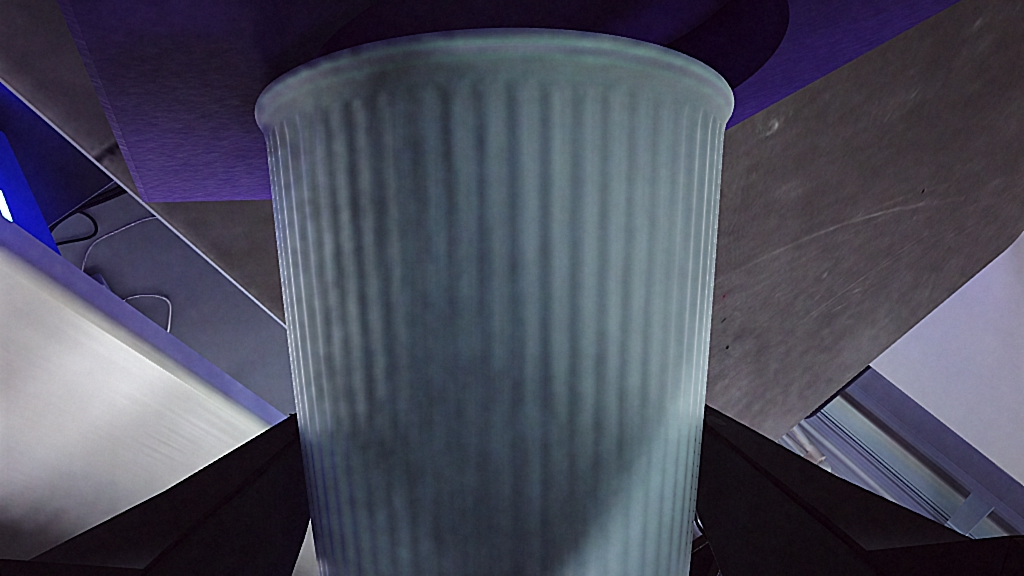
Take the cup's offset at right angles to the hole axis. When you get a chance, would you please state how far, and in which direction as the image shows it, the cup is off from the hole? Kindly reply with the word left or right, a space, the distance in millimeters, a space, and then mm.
left 9.9 mm
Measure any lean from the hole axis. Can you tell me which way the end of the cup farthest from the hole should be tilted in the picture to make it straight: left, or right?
Right
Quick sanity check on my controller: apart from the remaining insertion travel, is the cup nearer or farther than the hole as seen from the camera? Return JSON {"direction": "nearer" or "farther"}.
{"direction": "nearer"}
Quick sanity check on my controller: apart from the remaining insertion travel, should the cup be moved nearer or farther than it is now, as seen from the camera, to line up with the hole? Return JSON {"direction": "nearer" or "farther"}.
{"direction": "farther"}
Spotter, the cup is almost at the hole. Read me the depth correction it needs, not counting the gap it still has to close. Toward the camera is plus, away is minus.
-6.5 mm
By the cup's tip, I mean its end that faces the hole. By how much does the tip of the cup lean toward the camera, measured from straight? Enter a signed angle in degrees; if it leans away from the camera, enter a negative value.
3.4°
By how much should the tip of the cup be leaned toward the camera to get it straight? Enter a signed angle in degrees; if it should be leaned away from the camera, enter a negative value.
-3.4°
